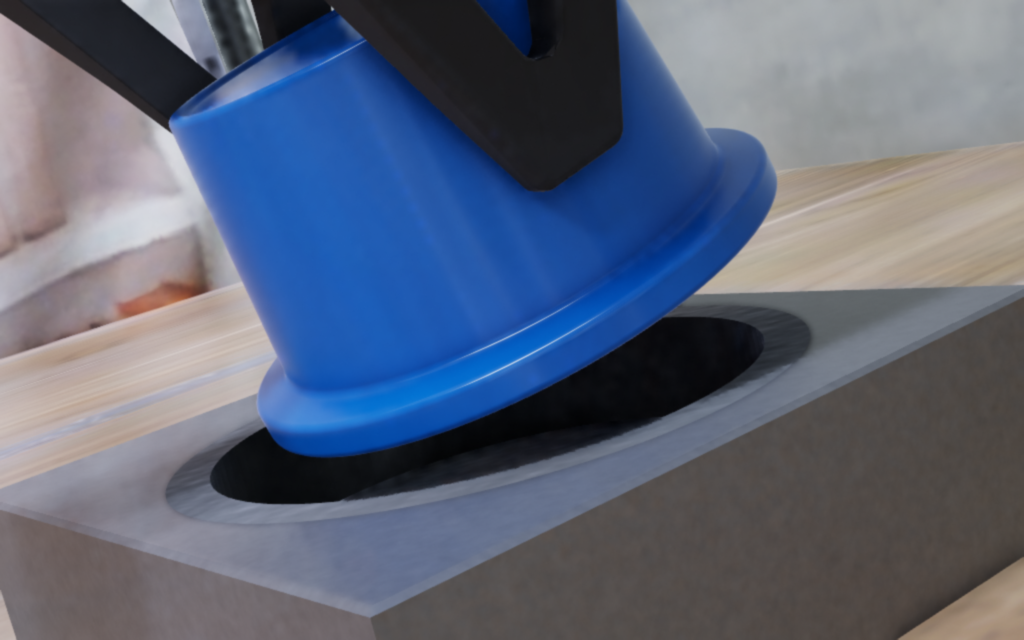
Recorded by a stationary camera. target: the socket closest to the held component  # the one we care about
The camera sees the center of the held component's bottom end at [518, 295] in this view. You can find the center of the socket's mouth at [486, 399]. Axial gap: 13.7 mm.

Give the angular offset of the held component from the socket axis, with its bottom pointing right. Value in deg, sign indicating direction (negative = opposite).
+13.6
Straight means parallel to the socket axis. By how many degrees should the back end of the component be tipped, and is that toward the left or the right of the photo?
13.6°, toward the right.
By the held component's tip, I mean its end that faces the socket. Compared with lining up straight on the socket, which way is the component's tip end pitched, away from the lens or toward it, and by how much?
Away from the lens, 8.0°
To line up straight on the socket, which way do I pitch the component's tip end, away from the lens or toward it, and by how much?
Toward the lens, 8.0°
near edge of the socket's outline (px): [498, 472]
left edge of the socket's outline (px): [212, 468]
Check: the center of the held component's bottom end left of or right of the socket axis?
right
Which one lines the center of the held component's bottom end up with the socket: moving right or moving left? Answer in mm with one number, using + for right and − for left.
-8.3
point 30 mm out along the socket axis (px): [435, 201]
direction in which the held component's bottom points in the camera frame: [0.45, 0.84, 0.30]
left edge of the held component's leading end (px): [272, 421]
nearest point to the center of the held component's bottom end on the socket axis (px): [462, 309]
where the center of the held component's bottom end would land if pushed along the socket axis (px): [540, 384]
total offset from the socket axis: 8.4 mm
